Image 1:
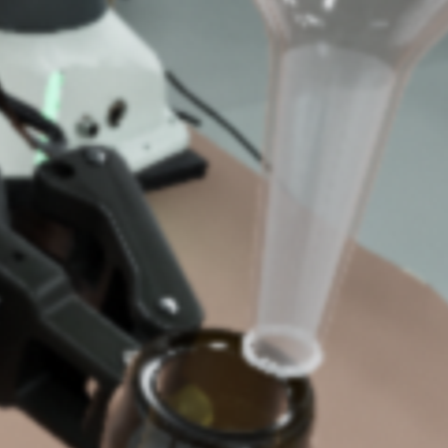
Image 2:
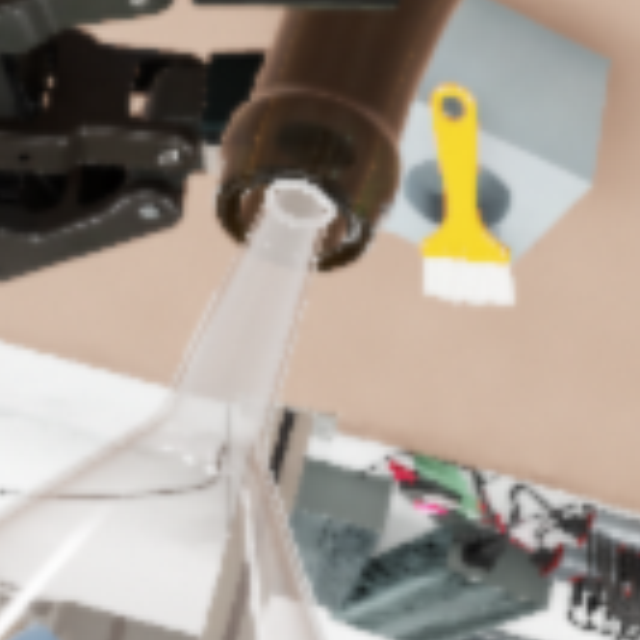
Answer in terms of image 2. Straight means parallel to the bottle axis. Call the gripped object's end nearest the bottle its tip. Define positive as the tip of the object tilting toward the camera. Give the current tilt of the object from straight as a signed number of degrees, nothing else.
2
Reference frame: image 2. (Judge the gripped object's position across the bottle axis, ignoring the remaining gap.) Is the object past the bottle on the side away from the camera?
No
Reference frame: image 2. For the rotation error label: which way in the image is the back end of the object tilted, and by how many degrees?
Left, 3°
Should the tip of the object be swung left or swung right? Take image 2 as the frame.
It should be swung left.
